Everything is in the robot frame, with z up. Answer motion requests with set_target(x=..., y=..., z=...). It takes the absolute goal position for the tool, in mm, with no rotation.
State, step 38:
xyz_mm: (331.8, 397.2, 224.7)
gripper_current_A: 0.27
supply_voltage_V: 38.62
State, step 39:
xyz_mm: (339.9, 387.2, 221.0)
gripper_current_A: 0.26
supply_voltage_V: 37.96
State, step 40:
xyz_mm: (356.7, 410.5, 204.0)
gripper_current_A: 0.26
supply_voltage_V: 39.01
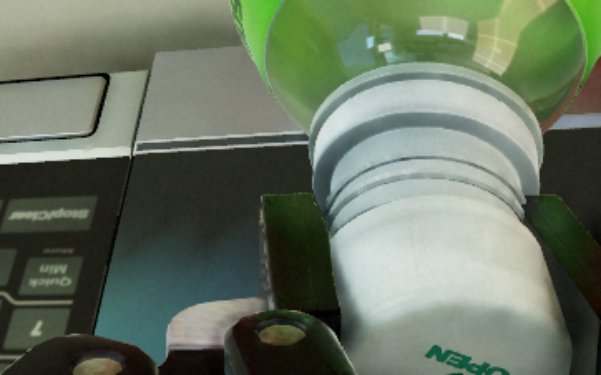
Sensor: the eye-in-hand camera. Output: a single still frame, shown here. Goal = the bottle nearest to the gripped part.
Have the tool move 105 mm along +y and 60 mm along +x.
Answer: set_target(x=416.7, y=515.5, z=204.0)
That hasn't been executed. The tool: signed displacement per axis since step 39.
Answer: (16.8, 23.3, -17.0)
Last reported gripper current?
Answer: 0.26 A
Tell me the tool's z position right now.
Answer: 204.0 mm
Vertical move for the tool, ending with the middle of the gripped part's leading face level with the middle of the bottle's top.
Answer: set_target(x=356.7, y=410.5, z=199.9)
